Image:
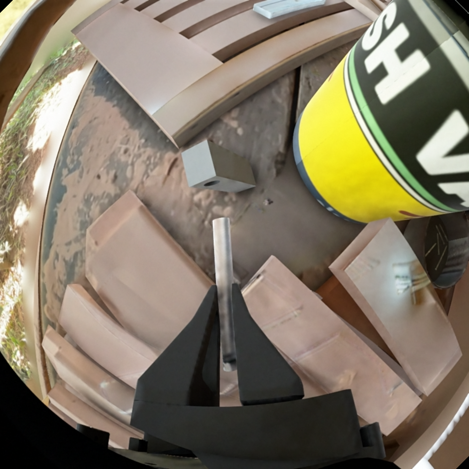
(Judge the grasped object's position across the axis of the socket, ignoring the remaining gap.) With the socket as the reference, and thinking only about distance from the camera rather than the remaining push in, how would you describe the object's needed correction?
Further from the camera
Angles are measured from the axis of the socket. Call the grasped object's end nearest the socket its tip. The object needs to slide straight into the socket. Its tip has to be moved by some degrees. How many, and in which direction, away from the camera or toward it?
11 degrees, toward the camera.
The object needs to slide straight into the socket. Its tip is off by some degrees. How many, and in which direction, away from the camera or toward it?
11 degrees, away from the camera.
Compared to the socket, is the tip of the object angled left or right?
Right.
